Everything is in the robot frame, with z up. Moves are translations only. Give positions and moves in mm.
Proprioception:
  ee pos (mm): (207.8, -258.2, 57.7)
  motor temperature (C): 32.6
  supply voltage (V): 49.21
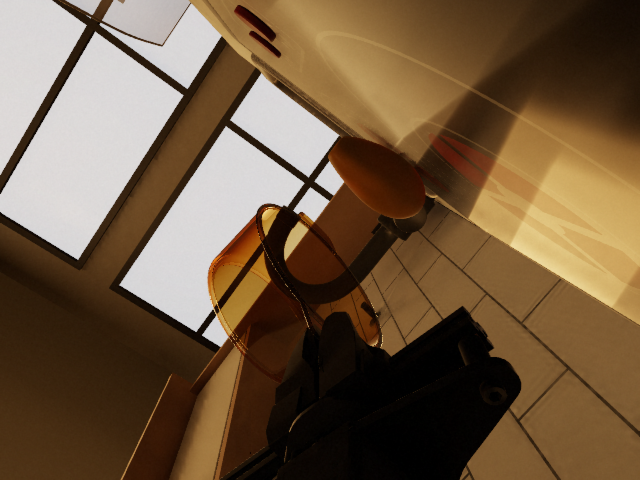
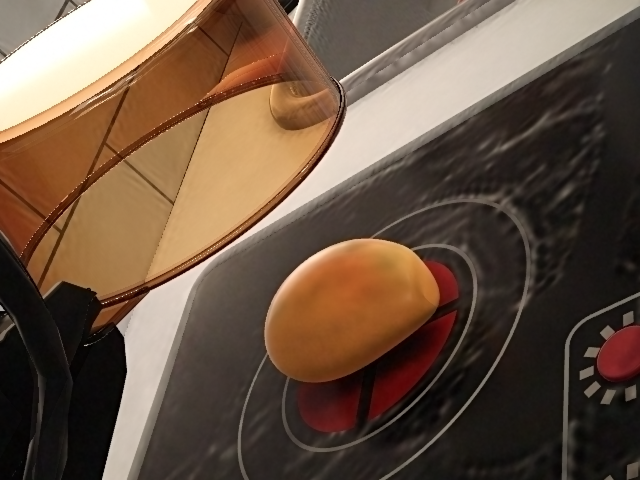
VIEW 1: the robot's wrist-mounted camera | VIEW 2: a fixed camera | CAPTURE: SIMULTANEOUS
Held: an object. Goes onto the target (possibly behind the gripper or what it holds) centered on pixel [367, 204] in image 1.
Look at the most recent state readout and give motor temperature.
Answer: 32.6 C
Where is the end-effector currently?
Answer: (207.8, -258.2, 57.7)
